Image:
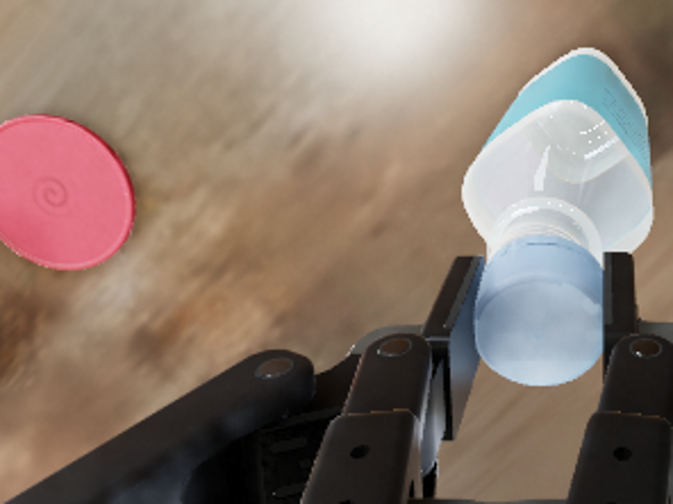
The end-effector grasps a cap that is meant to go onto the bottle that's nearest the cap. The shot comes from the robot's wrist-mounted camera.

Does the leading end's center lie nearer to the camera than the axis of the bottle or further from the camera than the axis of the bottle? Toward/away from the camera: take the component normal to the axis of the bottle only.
Nearer
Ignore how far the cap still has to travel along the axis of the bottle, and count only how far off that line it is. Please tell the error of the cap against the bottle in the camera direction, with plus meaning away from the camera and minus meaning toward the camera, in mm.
-3.6 mm
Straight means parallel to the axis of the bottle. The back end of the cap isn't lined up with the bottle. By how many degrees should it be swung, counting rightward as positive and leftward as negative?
-5°
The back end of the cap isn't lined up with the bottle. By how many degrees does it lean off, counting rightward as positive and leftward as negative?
+5°
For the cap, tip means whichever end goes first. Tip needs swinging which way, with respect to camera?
Away from the camera.
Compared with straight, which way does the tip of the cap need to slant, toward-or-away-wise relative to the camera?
Away from the camera
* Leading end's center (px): [544, 289]
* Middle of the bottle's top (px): [535, 283]
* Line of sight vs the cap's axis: 36 deg
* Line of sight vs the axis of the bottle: 32 deg
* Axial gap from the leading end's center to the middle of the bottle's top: 7.5 mm
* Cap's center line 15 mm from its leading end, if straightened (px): [535, 326]
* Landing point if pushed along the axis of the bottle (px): [548, 273]
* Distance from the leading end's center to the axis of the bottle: 4.3 mm
